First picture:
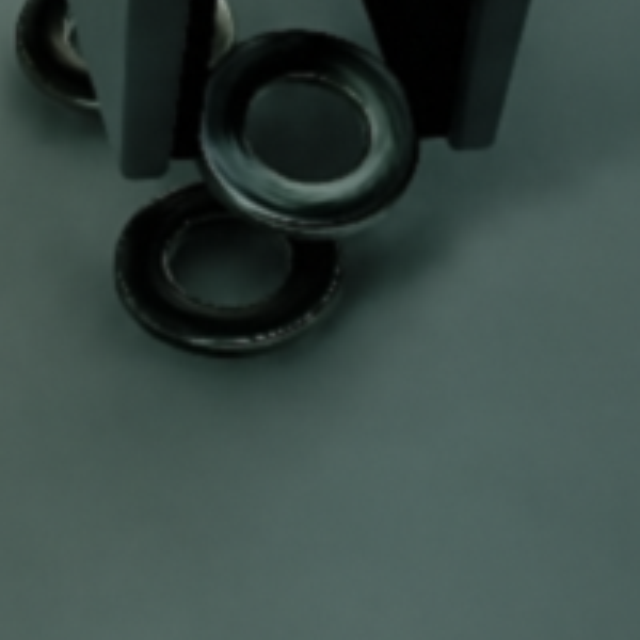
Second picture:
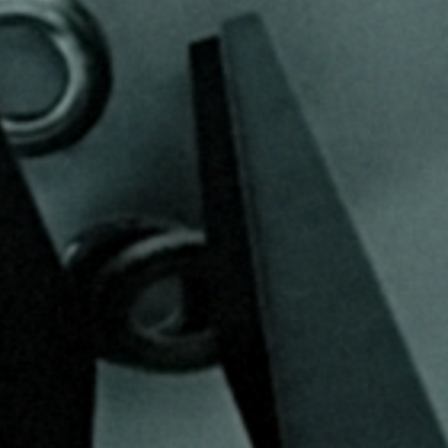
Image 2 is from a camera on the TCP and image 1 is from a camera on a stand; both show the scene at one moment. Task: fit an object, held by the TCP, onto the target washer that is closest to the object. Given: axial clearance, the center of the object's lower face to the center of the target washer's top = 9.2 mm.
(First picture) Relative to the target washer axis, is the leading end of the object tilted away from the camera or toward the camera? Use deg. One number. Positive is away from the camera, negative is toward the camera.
14
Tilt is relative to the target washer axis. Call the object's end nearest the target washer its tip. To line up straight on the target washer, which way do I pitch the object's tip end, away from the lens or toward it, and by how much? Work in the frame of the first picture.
Toward the lens, 14°
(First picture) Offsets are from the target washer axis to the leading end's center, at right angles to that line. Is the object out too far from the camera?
Yes
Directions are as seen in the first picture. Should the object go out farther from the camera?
No
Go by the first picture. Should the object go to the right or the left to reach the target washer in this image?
The left
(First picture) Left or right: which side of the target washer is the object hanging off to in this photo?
right
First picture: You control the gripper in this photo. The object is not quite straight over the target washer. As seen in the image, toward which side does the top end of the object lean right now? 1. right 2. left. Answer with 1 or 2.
1
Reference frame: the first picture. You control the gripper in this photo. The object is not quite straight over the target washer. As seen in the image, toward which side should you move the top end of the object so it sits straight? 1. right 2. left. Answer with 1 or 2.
2
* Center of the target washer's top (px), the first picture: (228, 258)
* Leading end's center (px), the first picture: (302, 138)
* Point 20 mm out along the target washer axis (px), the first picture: (232, 94)
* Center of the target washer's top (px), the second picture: (135, 298)
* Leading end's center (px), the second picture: (181, 300)
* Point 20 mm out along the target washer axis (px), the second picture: (118, 410)
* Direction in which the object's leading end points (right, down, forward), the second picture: [-0.14, -0.74, 0.66]
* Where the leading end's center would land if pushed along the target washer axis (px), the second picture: (186, 253)
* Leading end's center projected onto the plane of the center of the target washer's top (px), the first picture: (300, 213)
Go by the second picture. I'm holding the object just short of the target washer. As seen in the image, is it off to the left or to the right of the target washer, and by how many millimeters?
To the right, 4.8 mm
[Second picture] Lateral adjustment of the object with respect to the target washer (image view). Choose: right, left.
Left
